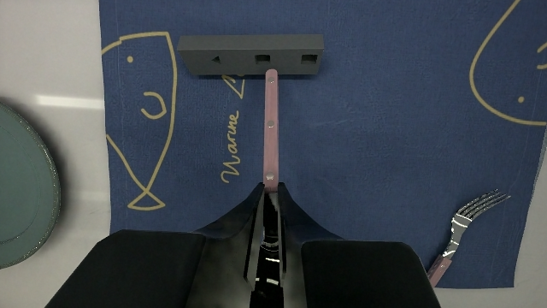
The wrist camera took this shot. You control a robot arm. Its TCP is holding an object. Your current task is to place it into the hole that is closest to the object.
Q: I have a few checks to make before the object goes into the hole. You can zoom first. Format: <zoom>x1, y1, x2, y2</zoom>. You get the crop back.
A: <zoom>210, 30, 310, 130</zoom>
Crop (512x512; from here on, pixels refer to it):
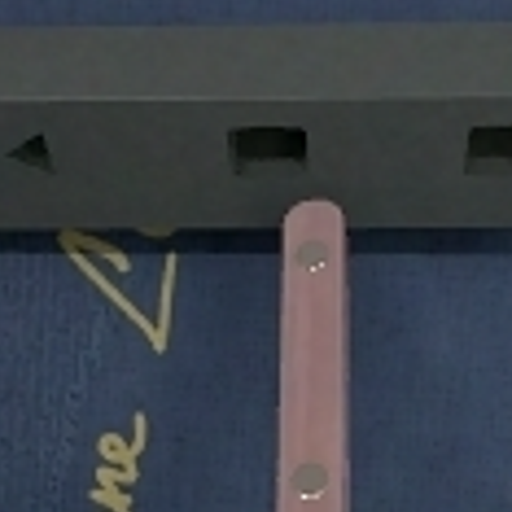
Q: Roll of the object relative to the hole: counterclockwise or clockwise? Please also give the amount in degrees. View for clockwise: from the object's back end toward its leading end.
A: counterclockwise, 6 degrees
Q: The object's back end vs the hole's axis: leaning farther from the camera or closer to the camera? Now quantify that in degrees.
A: farther, 2 degrees
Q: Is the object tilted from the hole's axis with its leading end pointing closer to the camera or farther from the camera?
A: closer
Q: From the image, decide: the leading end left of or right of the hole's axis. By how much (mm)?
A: right, 9.7 mm
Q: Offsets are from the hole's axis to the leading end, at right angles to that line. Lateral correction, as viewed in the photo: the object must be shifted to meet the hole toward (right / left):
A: Left
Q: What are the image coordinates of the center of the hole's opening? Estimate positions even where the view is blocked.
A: (268, 153)
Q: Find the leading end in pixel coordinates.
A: (316, 212)
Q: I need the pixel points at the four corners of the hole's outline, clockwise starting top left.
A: (225, 127), (306, 126), (308, 177), (232, 178)
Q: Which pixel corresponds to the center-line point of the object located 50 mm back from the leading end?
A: (313, 443)
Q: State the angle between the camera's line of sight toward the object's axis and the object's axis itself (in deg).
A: 47 degrees
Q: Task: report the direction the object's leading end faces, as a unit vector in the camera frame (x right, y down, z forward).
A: [0.01, -0.95, 0.31]
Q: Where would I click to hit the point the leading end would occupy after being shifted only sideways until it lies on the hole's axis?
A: (265, 210)
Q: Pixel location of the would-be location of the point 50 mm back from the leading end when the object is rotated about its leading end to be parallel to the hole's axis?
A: (310, 438)
